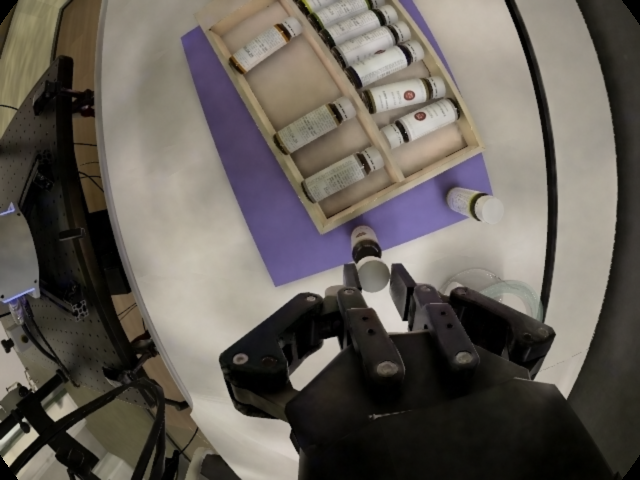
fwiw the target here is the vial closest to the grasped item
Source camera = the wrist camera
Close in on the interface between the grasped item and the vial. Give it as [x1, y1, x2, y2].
[320, 220, 420, 320]
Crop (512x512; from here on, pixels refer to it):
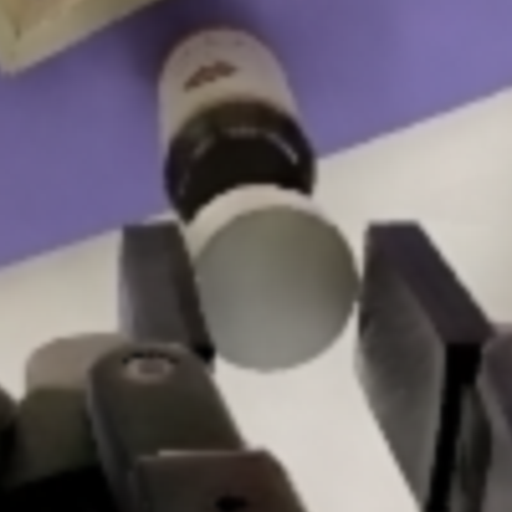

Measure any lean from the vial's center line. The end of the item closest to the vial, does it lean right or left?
It leans left.

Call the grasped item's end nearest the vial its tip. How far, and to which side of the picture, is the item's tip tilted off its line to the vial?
6° to the left
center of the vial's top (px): [244, 194]
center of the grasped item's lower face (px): [256, 262]
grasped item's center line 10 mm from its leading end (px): [269, 283]
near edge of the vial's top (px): [232, 137]
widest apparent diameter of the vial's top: 123 px
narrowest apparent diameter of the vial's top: 114 px
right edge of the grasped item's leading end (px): [333, 243]
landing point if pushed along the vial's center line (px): [242, 193]
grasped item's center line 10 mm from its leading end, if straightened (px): [262, 292]
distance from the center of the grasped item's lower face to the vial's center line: 0.4 mm
